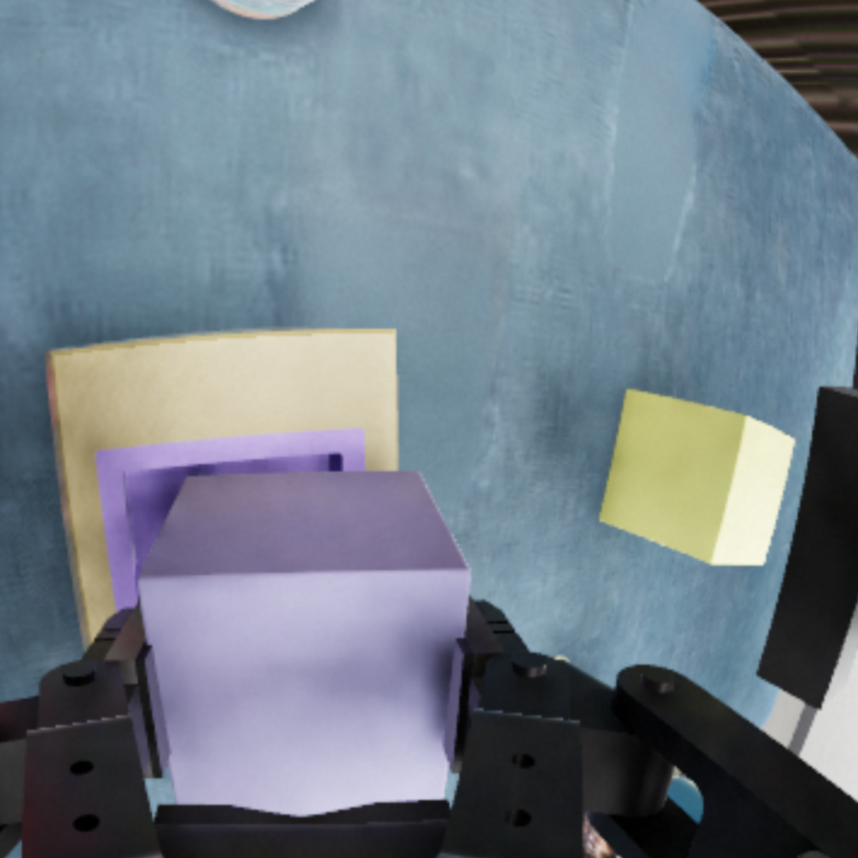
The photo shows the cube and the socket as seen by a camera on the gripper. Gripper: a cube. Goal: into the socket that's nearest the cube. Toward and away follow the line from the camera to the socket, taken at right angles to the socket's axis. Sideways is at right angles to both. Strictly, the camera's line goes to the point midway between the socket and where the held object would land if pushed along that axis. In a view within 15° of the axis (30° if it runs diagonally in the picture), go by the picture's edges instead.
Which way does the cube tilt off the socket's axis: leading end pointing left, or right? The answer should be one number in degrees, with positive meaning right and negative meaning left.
13
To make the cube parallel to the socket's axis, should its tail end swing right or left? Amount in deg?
13 degrees right
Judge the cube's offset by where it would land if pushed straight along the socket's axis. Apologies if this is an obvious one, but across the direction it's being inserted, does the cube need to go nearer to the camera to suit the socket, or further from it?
nearer
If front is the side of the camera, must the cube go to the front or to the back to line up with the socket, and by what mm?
To the front, 5.8 mm.
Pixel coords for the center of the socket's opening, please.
(241, 566)
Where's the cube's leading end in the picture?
(305, 576)
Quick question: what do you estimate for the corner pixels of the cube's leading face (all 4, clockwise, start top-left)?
(186, 475), (419, 469), (409, 665), (207, 669)
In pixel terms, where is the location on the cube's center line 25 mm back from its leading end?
(306, 632)
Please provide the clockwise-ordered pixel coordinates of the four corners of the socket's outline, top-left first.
(121, 472), (342, 452), (346, 649), (148, 674)
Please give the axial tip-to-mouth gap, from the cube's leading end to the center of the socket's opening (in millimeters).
10.0
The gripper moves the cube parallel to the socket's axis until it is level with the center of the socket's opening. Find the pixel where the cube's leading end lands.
(297, 563)
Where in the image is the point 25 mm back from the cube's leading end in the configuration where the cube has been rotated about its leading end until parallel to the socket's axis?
(332, 618)
